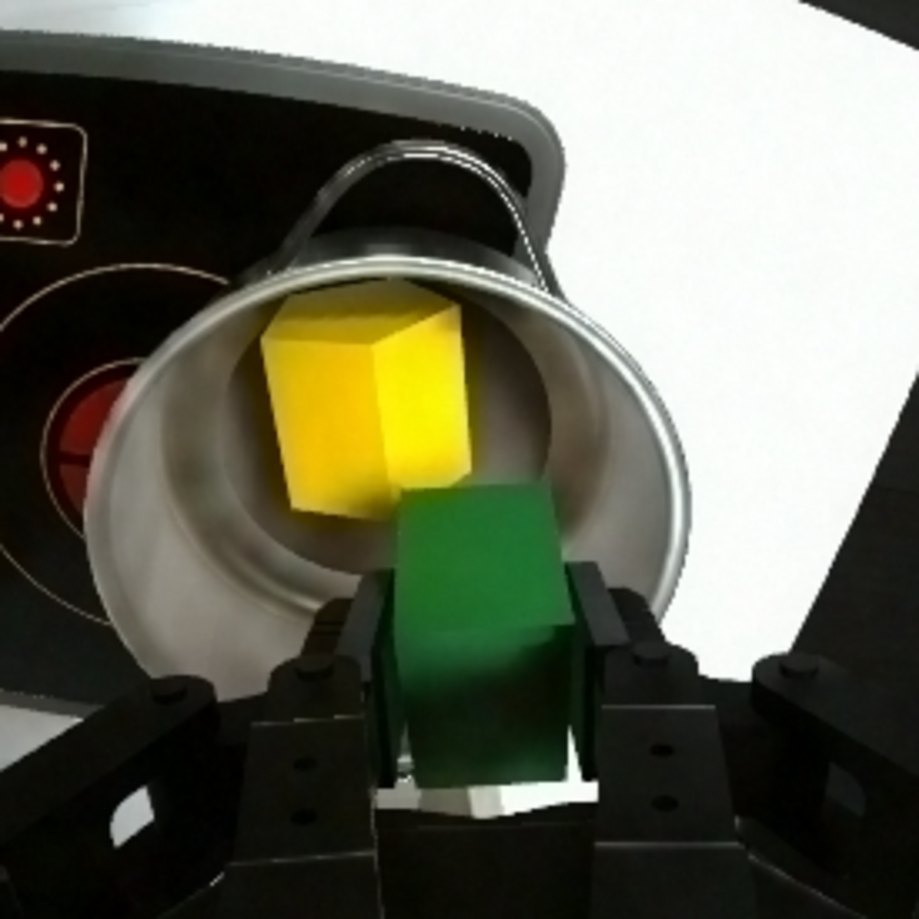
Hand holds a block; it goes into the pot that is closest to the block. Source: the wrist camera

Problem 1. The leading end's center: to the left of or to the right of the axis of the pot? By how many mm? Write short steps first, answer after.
Leading end at (478, 568), pot at (390, 560)
Gap along the axis ≈ 7.2 mm
Pushed straight in, it lands at (474, 546)
Its miss has a component of 85.6 px to the right
Scale that way ≈ 5.11 px/mm
Offset = 85.6 / 5.11 = 16.8 mm
Final answer: right, 16.8 mm
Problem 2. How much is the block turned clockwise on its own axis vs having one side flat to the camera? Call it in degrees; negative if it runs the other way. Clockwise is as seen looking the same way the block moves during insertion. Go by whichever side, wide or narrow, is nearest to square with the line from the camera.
0
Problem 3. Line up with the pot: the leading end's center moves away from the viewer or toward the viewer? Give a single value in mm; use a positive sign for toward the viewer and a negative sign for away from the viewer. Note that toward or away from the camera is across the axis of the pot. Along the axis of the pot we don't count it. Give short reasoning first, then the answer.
Leading end at (478, 568), pot at (390, 560)
Gap along the axis ≈ 7.2 mm
Pushed straight in, it lands at (474, 546)
Its miss has a component of 4.8 px toward the viewer
Scale that way ≈ 4.21 px/mm
Offset = 4.8 / 4.21 = 1.1 mm
Final answer: -1.1
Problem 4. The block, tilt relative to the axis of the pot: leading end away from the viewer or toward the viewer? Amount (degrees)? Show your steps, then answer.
If it were straight, the block would be seen about 36° from end-on
It's seen about 39° from end-on
Its tail end leans 39 - 36 = 3° away from the viewer, so its leading end points toward the viewer
Final answer: toward, 3 deg
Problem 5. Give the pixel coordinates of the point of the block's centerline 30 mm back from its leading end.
(485, 683)
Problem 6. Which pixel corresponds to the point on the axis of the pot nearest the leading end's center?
(391, 582)
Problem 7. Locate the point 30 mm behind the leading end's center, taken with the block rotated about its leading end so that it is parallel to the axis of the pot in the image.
(497, 673)
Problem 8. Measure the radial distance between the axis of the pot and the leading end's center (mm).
16.8 mm
